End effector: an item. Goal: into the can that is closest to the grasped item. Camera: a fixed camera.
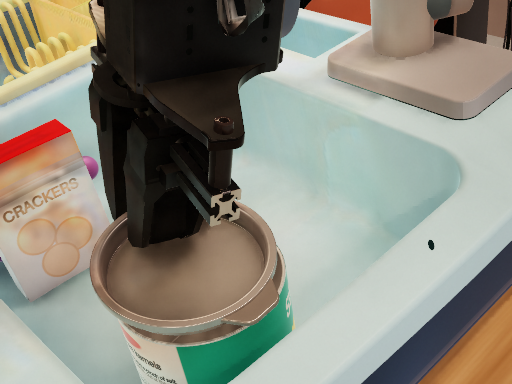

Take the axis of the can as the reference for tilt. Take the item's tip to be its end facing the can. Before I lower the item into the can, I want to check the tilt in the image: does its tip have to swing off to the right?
Yes
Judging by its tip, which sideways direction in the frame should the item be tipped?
Right
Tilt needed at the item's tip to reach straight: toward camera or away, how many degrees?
Toward, 4.3°
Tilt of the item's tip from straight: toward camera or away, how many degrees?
Away, 4.3°
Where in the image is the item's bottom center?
[186, 271]
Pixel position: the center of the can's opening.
[198, 277]
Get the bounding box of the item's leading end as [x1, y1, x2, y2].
[105, 217, 266, 336]
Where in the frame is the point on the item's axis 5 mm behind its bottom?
[184, 261]
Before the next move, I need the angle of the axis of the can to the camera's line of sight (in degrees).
47.6
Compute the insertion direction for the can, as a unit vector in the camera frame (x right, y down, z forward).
[0.14, 0.79, 0.60]
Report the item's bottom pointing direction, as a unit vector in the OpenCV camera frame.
[0.05, 0.76, 0.64]
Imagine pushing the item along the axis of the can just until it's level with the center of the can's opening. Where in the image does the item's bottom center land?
[188, 279]
